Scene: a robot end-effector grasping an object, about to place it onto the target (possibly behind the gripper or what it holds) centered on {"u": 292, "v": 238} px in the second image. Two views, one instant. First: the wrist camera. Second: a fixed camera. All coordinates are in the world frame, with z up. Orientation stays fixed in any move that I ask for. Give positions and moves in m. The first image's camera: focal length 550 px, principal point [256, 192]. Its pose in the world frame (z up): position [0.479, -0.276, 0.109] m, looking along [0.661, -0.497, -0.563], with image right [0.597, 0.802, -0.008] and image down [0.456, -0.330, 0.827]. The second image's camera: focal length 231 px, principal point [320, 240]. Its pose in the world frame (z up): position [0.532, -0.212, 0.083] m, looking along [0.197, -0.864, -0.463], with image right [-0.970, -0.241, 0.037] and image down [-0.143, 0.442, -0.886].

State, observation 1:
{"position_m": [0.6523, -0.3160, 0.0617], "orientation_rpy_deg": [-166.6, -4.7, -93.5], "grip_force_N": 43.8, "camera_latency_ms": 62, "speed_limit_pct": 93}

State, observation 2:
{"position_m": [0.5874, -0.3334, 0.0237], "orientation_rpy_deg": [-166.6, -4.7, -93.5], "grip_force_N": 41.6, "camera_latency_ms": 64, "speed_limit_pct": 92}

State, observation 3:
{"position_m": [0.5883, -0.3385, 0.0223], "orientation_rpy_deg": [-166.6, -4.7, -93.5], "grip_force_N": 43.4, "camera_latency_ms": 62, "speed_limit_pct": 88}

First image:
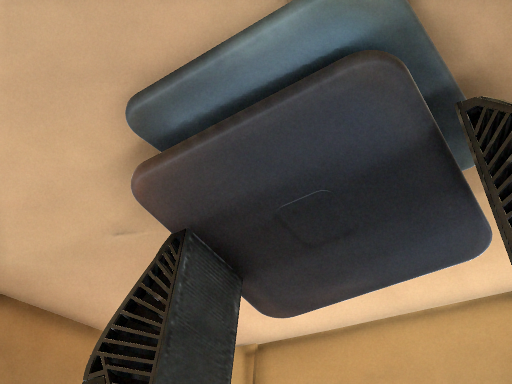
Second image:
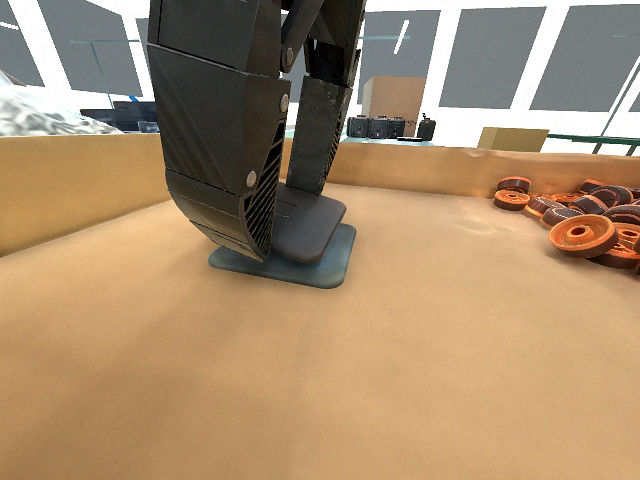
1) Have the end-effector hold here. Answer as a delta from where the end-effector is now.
[0.0000, 0.0000, 0.0000]
